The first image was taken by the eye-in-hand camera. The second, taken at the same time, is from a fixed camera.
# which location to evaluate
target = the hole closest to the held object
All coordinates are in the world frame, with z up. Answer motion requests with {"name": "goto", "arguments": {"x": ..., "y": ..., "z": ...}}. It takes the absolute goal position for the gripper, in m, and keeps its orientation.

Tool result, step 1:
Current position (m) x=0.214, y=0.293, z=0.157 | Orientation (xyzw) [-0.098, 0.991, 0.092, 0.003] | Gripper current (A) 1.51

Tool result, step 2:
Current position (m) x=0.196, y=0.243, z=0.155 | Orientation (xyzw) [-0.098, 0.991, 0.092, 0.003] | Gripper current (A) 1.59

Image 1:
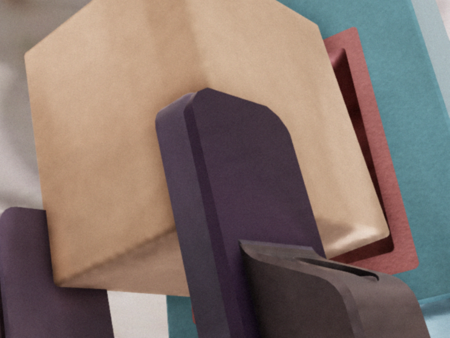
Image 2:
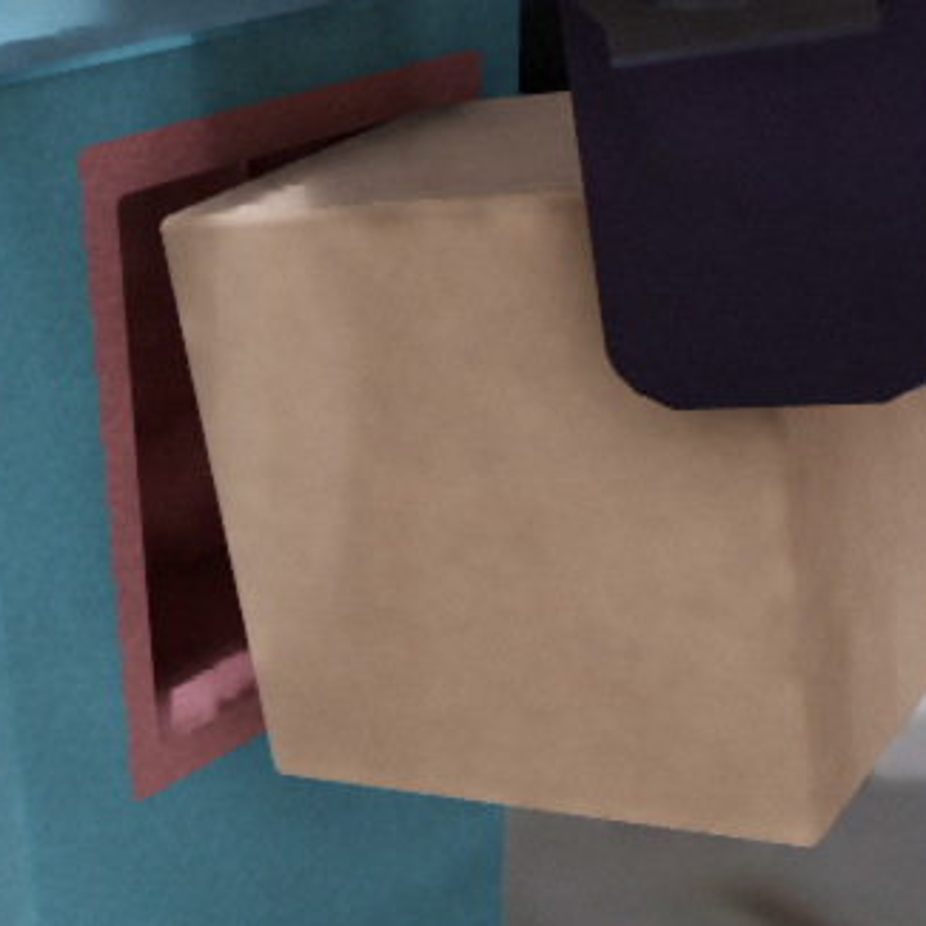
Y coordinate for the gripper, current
0.243
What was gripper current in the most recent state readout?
1.59 A
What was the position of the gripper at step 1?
x=0.214, y=0.293, z=0.157
